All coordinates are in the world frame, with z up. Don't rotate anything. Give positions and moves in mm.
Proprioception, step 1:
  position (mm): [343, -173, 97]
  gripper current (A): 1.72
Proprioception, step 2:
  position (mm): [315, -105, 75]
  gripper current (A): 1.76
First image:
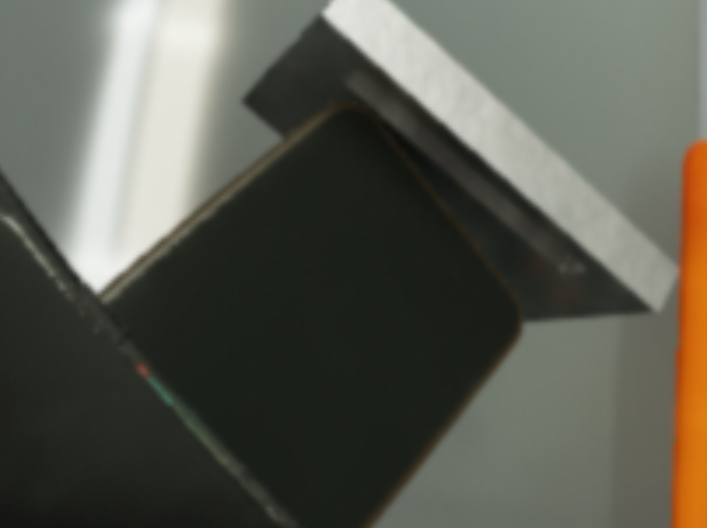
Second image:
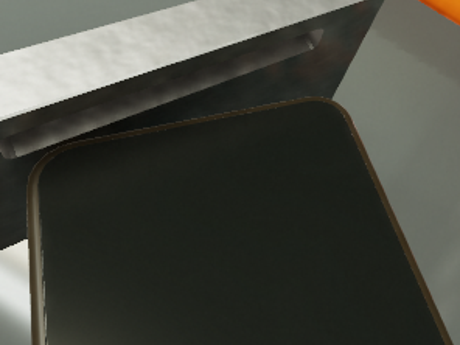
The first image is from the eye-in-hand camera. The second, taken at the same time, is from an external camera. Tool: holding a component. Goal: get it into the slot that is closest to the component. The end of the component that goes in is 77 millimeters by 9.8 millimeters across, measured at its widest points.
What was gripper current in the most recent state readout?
1.76 A

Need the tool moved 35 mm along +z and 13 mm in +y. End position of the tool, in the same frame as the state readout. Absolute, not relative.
[315, -92, 110]

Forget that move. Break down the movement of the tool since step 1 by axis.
[-28, 68, -22]
